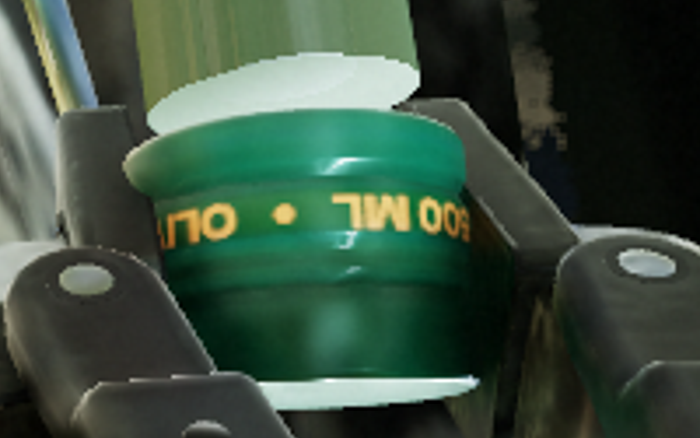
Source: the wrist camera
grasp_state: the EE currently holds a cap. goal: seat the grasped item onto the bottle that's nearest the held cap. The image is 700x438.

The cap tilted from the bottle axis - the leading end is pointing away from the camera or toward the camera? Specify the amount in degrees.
toward, 2 degrees

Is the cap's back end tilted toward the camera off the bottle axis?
no

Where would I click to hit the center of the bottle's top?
(281, 102)

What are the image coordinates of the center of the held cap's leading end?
(287, 148)

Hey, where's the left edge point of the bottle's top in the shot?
(146, 123)

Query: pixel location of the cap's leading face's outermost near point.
(281, 105)

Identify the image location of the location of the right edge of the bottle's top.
(421, 79)

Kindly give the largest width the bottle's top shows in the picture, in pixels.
276 px

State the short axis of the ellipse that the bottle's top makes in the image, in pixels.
76 px

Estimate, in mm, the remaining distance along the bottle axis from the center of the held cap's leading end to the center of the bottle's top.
4 mm

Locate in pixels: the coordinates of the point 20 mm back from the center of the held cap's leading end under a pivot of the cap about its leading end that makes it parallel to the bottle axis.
(319, 359)

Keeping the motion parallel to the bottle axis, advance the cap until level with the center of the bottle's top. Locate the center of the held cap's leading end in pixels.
(281, 103)

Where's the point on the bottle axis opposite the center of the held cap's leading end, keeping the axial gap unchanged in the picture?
(288, 147)
